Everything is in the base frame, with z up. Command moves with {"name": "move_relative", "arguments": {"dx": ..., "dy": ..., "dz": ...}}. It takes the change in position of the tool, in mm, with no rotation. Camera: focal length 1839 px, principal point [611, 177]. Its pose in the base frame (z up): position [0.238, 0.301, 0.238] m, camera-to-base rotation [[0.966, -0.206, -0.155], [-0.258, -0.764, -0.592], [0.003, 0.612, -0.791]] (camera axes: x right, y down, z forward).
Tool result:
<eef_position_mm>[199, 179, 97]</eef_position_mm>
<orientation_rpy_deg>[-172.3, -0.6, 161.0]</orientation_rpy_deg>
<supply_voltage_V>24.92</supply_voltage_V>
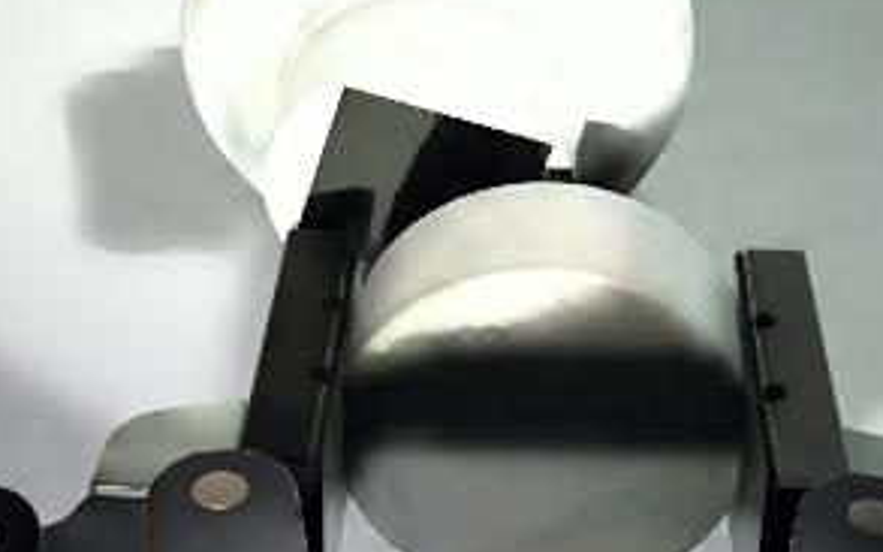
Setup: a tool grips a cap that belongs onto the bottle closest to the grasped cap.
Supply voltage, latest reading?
24.92 V

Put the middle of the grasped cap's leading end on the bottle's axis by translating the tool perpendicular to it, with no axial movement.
{"name": "move_relative", "arguments": {"dx": -8, "dy": 17, "dz": 0}}

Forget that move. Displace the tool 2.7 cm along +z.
{"name": "move_relative", "arguments": {"dx": 0, "dy": 0, "dz": 27}}
